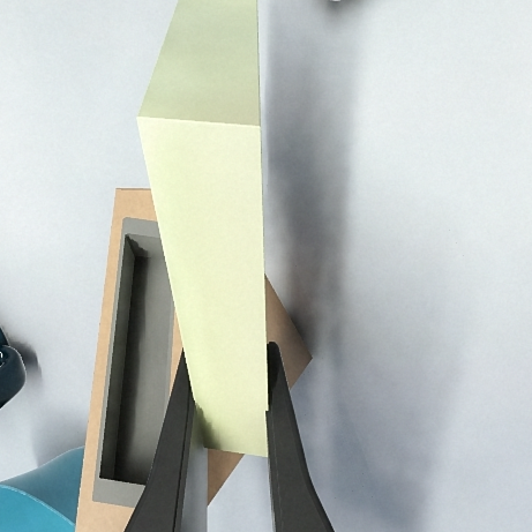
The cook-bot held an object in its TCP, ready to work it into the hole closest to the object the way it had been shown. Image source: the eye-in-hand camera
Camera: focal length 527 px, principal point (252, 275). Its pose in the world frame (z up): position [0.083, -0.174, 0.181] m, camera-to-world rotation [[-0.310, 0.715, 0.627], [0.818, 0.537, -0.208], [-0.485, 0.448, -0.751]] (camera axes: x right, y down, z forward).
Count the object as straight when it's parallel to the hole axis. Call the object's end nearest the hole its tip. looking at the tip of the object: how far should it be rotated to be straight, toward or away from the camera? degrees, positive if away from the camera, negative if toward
+23°
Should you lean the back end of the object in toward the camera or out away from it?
toward
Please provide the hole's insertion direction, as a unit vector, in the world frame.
[0.86, 0.00, -0.50]
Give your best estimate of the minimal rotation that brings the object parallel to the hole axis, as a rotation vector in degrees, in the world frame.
[-7, 19, -13]
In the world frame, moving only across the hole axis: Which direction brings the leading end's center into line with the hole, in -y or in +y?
-y
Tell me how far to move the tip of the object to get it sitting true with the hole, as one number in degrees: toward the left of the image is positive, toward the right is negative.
-7°
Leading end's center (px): (239, 327)
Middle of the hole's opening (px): (140, 348)
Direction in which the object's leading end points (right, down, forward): [0.00, 0.74, 0.68]
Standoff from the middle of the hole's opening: 17.3 mm
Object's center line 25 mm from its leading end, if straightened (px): (239, 294)
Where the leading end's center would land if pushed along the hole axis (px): (239, 345)
